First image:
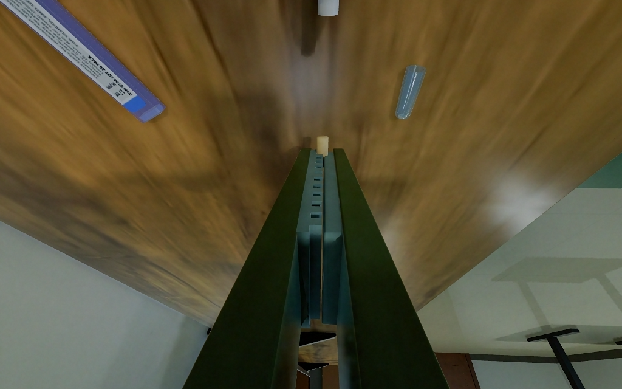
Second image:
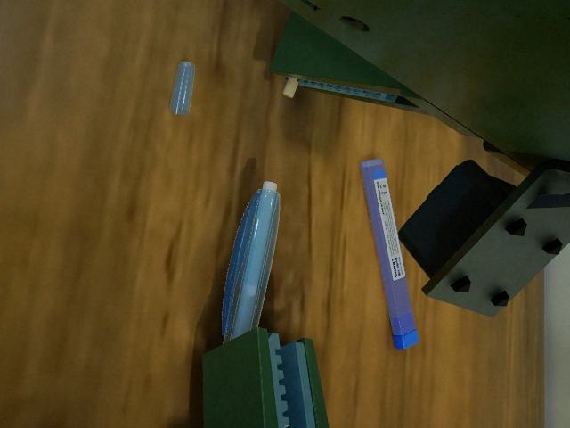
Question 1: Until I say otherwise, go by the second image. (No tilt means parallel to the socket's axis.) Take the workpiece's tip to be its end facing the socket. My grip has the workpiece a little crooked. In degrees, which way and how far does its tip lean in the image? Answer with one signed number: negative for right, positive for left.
11°
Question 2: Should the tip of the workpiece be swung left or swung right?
It should be swung right.
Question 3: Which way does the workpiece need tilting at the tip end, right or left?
Right
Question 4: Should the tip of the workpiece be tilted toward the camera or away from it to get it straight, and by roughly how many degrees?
Toward the camera, 14°
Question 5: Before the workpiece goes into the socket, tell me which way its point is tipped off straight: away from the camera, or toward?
Away
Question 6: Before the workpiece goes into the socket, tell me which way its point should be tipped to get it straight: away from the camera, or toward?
Toward
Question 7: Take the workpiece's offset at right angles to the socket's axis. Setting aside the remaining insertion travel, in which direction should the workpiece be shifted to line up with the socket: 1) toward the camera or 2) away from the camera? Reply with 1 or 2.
1
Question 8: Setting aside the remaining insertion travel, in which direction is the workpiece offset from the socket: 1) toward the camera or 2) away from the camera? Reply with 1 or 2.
2
